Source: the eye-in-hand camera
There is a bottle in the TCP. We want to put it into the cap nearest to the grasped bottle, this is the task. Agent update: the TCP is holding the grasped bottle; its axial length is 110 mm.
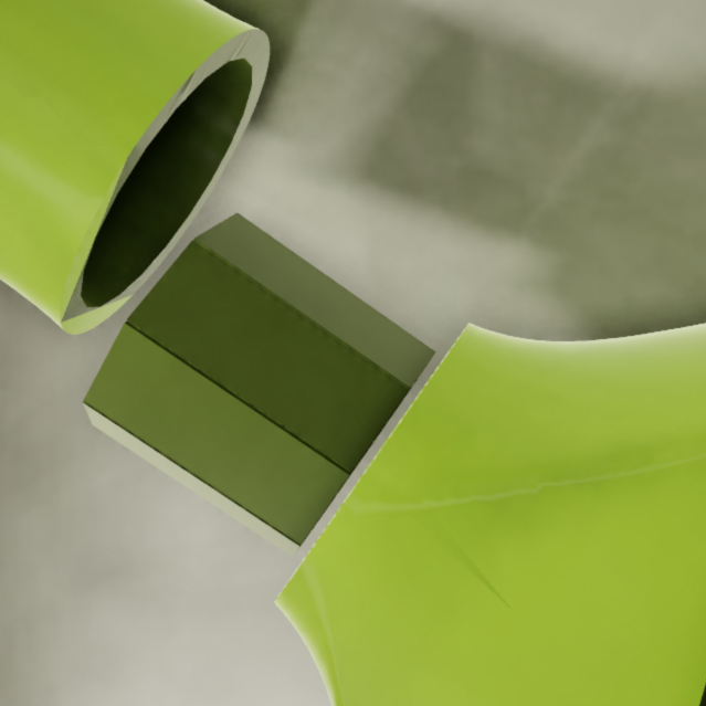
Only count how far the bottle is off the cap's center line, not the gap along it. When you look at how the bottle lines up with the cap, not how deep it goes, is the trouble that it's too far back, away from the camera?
Yes

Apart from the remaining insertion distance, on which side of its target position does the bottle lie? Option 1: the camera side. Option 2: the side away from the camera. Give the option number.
2

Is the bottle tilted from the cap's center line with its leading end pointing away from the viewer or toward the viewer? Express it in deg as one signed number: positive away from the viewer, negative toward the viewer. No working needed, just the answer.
1.4

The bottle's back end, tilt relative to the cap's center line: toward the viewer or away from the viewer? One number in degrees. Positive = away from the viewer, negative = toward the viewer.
-1.4

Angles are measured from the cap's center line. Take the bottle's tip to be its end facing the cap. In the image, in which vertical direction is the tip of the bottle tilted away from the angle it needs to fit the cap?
Up

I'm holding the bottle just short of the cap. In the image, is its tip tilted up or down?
Up

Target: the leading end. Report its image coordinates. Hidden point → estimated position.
(164, 319)

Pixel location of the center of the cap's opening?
(169, 185)

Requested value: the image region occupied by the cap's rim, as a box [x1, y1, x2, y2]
[80, 59, 251, 304]

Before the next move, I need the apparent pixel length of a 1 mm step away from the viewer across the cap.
4.5

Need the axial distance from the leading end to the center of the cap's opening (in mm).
3.4 mm

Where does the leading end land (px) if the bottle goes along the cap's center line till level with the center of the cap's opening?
(111, 285)
